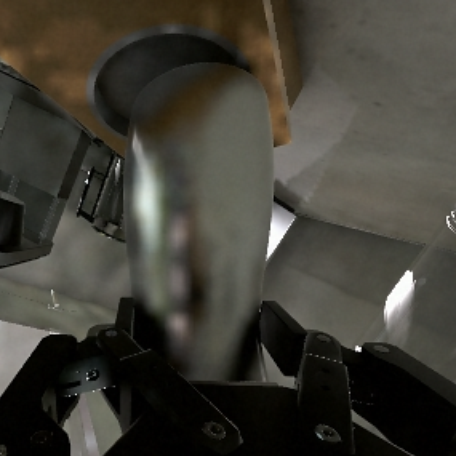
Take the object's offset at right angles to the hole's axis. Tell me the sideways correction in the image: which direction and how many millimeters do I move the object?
Left, 17.8 mm
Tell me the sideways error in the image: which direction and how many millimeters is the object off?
Right, 17.8 mm
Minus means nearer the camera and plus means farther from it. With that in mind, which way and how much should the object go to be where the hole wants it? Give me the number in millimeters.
-6.2 mm
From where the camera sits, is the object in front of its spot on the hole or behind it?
behind
